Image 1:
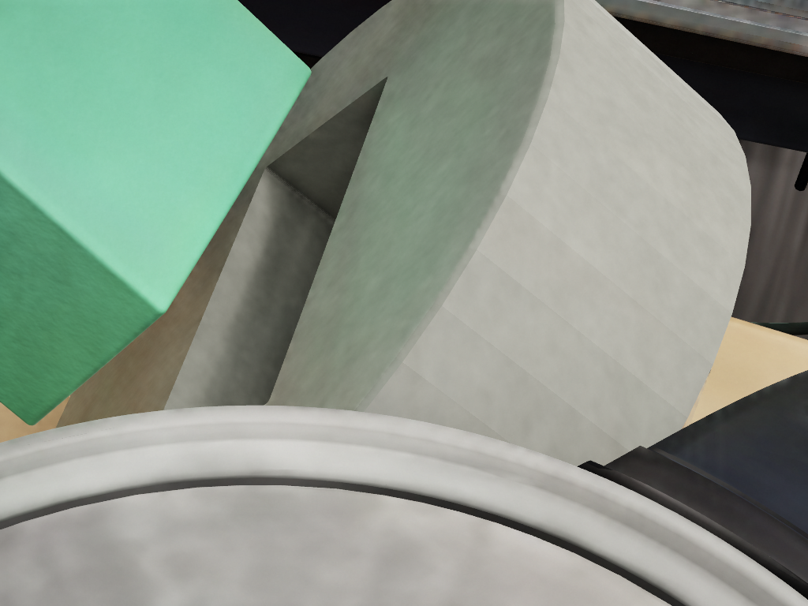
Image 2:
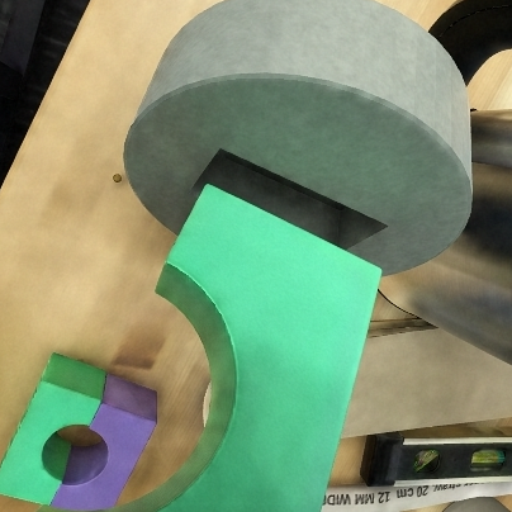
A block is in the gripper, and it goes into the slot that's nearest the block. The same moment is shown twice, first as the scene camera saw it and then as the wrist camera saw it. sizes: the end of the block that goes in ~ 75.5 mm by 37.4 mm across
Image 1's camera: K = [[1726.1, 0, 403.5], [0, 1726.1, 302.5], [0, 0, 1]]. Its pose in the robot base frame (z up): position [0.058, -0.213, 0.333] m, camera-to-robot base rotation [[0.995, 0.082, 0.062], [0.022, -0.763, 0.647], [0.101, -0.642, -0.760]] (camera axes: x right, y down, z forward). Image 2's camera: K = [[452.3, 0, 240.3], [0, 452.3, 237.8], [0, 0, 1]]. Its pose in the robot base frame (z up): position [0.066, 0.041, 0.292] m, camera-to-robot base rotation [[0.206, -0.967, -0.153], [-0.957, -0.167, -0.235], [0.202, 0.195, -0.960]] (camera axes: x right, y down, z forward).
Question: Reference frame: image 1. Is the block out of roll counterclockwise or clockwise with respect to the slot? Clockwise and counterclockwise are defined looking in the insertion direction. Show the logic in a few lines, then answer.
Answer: Across its leading end, its midline runs from x=122, y=295 to x=249, y=180
Matched to the slot, that would run from x=128, y=286 to x=244, y=189
So it's rolled about 8° counterclockwise
=> Counterclockwise
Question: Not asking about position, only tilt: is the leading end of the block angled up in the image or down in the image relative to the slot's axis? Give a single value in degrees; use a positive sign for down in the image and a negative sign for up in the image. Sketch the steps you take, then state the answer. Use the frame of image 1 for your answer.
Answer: Leading end at x=183, y=239
30 mm back along its center line: x=45, y=118
If it were straight, that would be at x=37, y=132
The difference has a component of 15.8 px up in the image
At about 6.18 px/mm, that's 15.8 / 6.18 = 2.6 mm
Its tail end leans asin(2.6 / 30) = 5° that way, so its leading end points down in the image
=> 5
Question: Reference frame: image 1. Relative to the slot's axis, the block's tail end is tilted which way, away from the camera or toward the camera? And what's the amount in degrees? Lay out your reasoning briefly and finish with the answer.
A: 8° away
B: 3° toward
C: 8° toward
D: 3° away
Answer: If it were straight, the block would be seen about 75° from end-on
It's seen about 83° from end-on
Its tail end leans 83 - 75 = 8° away from the camera, so its leading end points toward the camera
=> A
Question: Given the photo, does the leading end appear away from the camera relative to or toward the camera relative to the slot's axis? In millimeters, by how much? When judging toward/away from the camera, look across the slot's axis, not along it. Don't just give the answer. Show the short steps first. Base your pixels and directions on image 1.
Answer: Image 1: leading end at x=183, y=239, slot at x=266, y=270
Image 2: leading end at x=279, y=244, slot at x=285, y=209
Let g be the gap along the axis, d the offset away from image 1's camera, and s the offset downward in image 1
s ≈ 4.2 mm
In image 1 it looks 14.1 mm out along the axis: 0.95 g + 0.3 d = 14.1
In image 2 it looks 0.6 mm across the axis (right is positive): -0.9 d + 0.43 s = 0.6
Solving: g = 14.4 mm, d = 1.3 mm
=> Away, 1.3 mm
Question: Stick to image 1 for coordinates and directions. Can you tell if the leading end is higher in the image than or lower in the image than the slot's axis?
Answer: Lower
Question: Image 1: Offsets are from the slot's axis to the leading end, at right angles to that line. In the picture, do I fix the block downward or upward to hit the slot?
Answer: Fix it upward in the picture.
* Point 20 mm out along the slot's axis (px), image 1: x=174, y=201
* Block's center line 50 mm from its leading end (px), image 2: x=235, y=356
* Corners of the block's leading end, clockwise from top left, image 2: x=206, y=180, x=383, y=268, x=339, y=295, x=190, y=222
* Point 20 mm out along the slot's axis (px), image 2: x=276, y=250
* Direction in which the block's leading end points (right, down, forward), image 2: [0.36, -0.81, 0.47]
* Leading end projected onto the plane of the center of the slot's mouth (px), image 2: x=285, y=215
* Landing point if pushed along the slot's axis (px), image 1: x=249, y=288
